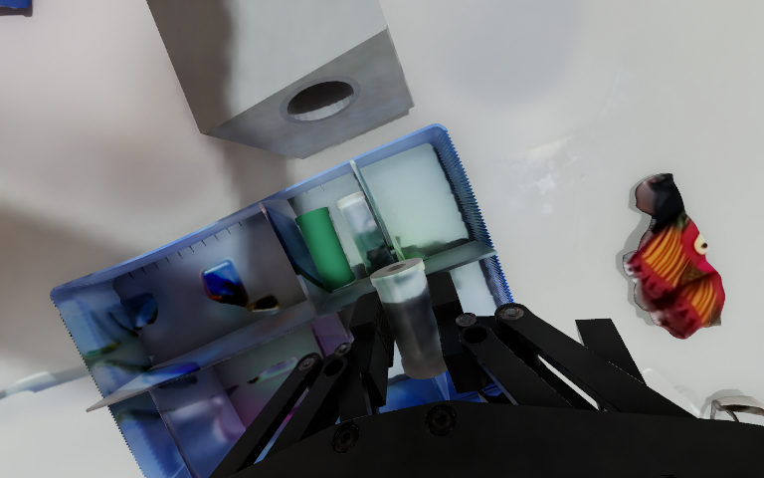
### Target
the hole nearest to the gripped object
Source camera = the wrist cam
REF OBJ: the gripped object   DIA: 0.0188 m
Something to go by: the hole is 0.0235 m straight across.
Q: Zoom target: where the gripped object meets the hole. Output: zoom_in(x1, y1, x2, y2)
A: zoom_in(190, 20, 610, 440)
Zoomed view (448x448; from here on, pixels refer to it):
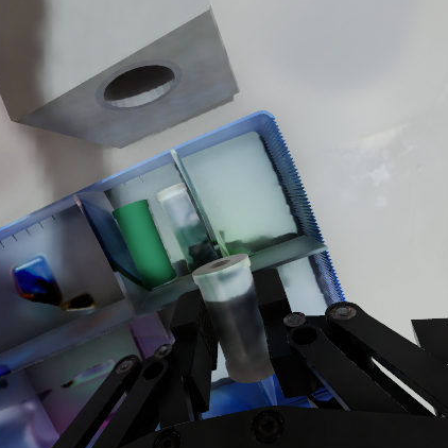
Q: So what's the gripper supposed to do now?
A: Shift the gripped object 4 mm left and 4 mm to the far side. Then slide it straight in.
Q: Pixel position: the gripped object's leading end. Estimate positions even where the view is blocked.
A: (219, 264)
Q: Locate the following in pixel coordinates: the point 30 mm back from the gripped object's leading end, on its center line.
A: (249, 348)
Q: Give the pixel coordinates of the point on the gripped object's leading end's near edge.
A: (222, 269)
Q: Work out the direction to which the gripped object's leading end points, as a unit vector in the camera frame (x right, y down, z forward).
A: [-0.34, -0.94, -0.07]
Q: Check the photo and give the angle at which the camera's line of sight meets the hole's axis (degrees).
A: 65°
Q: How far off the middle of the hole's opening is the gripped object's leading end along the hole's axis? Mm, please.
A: 61 mm
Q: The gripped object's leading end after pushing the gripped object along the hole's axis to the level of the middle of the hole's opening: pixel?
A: (150, 78)
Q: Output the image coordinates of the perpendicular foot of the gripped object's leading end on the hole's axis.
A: (206, 266)
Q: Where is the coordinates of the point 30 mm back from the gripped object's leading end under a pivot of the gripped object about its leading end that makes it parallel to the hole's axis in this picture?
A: (250, 348)
